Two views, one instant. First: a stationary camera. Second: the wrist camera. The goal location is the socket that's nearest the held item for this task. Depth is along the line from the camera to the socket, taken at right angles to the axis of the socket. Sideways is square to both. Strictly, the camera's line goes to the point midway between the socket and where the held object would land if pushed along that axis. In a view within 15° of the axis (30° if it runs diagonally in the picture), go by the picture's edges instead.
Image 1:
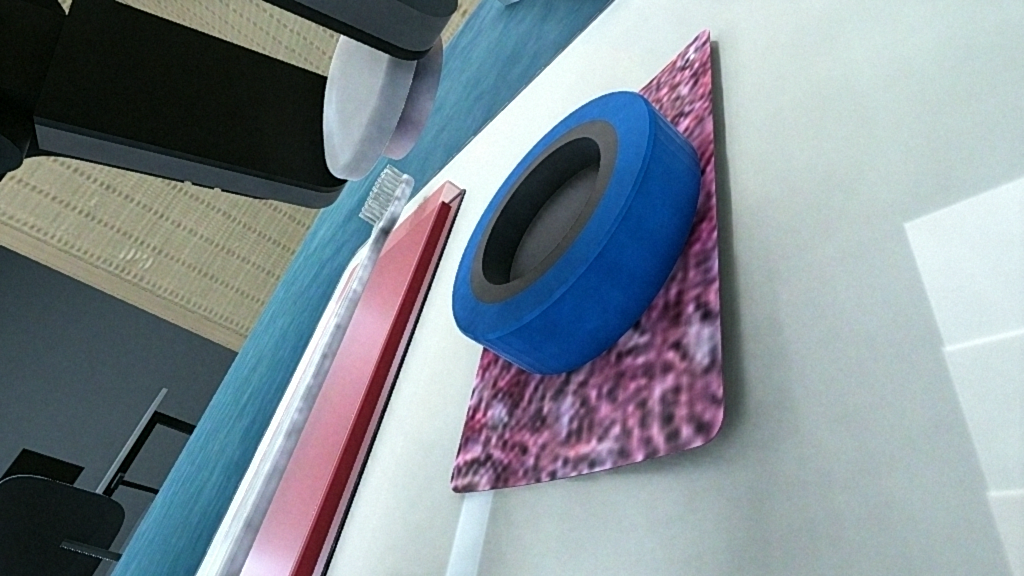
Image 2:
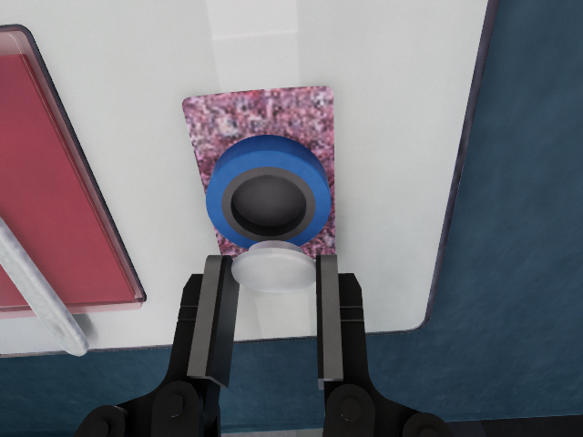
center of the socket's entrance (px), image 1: (536, 209)
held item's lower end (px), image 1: (412, 96)
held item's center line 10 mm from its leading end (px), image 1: (345, 68)
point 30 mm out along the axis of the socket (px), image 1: (388, 98)
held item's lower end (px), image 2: (275, 254)
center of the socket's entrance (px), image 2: (268, 207)
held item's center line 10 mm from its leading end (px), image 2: (274, 281)
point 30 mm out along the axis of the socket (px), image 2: (266, 259)
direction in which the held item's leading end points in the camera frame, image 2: [0.02, -0.84, 0.54]
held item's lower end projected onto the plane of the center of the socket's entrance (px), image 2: (276, 207)
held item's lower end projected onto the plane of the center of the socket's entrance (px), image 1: (548, 201)

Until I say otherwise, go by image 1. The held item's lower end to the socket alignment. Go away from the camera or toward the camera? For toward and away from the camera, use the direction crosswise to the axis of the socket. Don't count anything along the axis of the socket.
away

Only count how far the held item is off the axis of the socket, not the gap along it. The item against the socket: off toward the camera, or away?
toward the camera

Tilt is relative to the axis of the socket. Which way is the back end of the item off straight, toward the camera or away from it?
Toward the camera, by 13°.

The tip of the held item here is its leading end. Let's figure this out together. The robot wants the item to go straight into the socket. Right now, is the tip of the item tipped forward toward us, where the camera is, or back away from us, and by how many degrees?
Back away from us, 13 degrees.

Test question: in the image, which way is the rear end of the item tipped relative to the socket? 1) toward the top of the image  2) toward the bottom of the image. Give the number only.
2

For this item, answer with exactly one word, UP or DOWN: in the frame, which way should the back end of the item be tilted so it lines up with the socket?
UP

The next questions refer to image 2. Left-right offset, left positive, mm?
-3.2 mm

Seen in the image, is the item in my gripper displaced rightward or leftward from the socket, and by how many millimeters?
Rightward, 3.2 mm
